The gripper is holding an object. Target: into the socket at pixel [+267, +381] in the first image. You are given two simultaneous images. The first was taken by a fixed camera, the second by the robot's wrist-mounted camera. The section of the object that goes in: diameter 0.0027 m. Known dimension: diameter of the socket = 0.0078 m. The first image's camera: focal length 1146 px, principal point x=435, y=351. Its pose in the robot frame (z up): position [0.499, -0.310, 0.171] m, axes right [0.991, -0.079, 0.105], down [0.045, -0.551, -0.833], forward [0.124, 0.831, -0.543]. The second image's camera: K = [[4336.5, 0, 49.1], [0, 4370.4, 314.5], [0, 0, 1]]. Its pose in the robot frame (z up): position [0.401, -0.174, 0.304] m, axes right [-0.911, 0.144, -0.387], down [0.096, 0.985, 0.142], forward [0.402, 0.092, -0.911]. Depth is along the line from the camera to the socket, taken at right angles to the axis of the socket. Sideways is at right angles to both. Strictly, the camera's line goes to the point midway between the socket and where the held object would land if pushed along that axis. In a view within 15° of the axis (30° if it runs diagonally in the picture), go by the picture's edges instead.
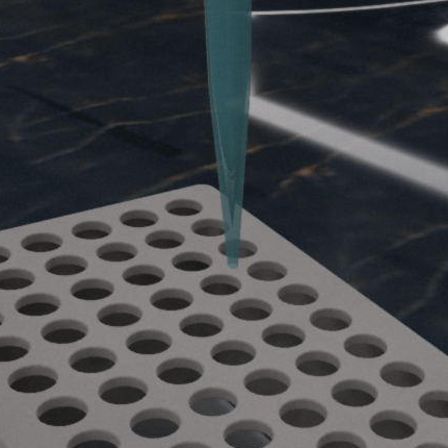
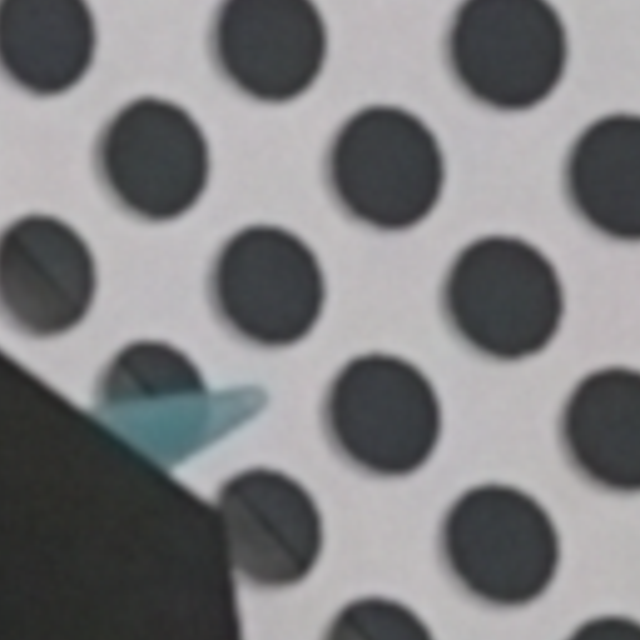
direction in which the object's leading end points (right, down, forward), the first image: [-0.09, 0.81, 0.58]
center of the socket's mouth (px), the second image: x=264, y=287
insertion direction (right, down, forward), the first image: [-0.11, 0.83, 0.54]
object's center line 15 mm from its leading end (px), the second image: x=163, y=432
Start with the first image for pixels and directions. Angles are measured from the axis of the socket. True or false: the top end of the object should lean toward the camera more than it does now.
False
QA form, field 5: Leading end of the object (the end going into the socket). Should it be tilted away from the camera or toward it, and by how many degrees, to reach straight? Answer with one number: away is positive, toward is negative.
-2°
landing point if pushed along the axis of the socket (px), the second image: x=368, y=346
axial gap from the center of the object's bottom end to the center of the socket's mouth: 0.020 m
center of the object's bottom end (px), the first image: x=233, y=265
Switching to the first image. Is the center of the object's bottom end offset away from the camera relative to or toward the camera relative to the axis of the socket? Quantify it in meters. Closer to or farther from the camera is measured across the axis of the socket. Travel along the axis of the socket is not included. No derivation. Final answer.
away, 0.004 m
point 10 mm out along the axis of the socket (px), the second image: x=205, y=311
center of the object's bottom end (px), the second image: x=256, y=399
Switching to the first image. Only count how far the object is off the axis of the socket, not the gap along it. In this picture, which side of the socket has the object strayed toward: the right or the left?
It has strayed toward the left.
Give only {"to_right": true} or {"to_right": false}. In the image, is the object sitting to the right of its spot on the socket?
{"to_right": false}
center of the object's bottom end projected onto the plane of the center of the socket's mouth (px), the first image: x=231, y=366
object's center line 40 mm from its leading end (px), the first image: x=228, y=25
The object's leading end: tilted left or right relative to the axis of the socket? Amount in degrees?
right, 1°
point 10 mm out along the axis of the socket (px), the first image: x=268, y=331
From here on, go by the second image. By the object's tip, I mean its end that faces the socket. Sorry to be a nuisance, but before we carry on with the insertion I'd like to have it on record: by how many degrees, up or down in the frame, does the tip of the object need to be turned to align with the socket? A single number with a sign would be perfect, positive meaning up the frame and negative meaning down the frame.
+2°
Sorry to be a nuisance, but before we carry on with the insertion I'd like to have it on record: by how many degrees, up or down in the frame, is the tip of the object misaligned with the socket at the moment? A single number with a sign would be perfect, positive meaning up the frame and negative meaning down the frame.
-2°
